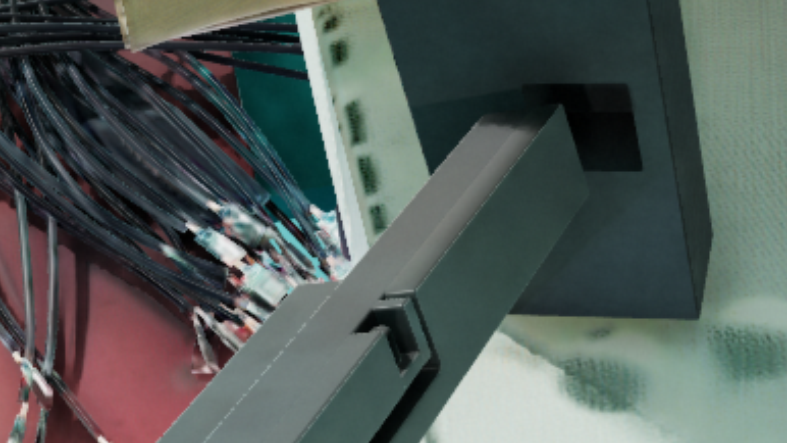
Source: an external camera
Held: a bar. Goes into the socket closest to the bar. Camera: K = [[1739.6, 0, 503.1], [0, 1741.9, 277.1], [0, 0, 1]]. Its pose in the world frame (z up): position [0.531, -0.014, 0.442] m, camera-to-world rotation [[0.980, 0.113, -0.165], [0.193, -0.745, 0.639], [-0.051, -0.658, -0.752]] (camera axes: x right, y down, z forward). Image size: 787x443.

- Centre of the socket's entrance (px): (583, 128)

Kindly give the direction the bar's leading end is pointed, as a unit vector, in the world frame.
[0.15, 0.94, -0.30]
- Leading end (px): (537, 153)

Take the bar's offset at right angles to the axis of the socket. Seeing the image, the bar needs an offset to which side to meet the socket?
The right
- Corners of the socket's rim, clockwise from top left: (520, 84), (627, 83), (643, 171), (541, 170)

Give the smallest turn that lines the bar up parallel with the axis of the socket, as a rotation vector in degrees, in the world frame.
[17, 0, 9]

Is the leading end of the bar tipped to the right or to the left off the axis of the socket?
Right

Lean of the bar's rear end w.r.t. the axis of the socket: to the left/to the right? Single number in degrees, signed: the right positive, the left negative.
-12
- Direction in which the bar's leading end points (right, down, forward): [0.35, -0.49, 0.80]
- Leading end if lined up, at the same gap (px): (571, 175)

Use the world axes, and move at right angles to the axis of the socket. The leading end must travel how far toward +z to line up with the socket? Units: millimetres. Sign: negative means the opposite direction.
-3.6

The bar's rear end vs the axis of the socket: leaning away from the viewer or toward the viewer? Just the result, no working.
Toward
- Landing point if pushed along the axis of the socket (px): (549, 105)
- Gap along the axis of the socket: 9.1 mm

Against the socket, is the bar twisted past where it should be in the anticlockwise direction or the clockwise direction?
anticlockwise

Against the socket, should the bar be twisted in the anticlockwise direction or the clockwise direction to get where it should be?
clockwise

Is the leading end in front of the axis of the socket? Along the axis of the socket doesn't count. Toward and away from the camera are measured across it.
Yes
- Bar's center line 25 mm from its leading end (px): (467, 244)
